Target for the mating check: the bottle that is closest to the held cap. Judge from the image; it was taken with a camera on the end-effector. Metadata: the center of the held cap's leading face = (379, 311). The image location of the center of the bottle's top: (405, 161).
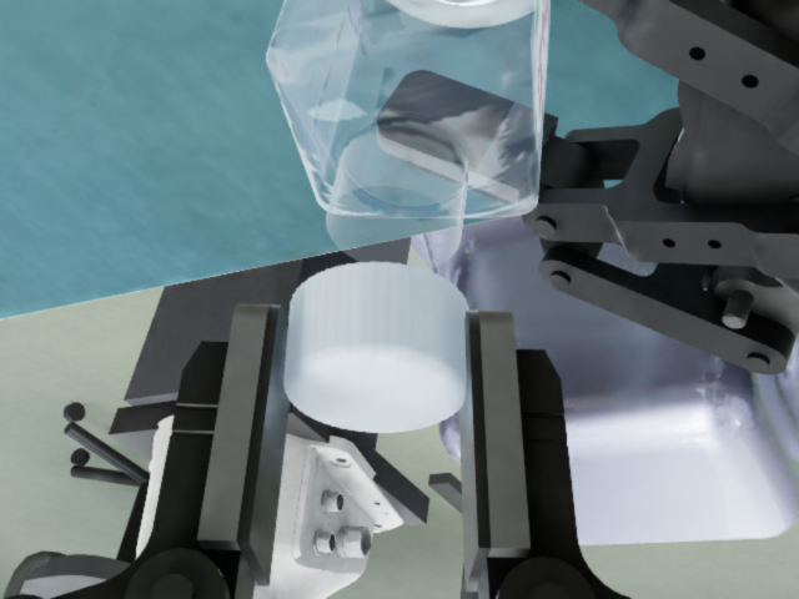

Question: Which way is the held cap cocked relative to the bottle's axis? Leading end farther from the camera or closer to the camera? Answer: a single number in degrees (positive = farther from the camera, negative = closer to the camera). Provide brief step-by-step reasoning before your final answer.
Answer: Leading end at (379, 311)
10 mm back along its center line: (377, 365)
If it were straight, that would be at (369, 363)
The difference has a component of 0.5 px farther from the camera
At about 3.09 px/mm, that's 0.5 / 3.09 = 0.2 mm
Its back end leans asin(0.2 / 10) = 1° that way, so its leading end points closer to the camera
Final answer: -1
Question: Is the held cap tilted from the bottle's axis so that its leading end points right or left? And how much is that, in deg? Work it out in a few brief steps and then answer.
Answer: Leading end at (379, 311)
10 mm back along its center line: (377, 365)
If it were straight, that would be at (369, 363)
The difference has a component of 7.9 px right
At about 6.34 px/mm, that's 7.9 / 6.34 = 1.2 mm
Its back end leans asin(1.2 / 10) = 7° that way, so its leading end points left
Final answer: left, 7 degrees
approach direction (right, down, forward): [0.14, -0.82, 0.55]
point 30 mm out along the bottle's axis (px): (380, 293)
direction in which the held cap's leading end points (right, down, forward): [0.02, -0.85, 0.53]
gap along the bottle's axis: 33.8 mm
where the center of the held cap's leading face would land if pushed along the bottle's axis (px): (407, 160)
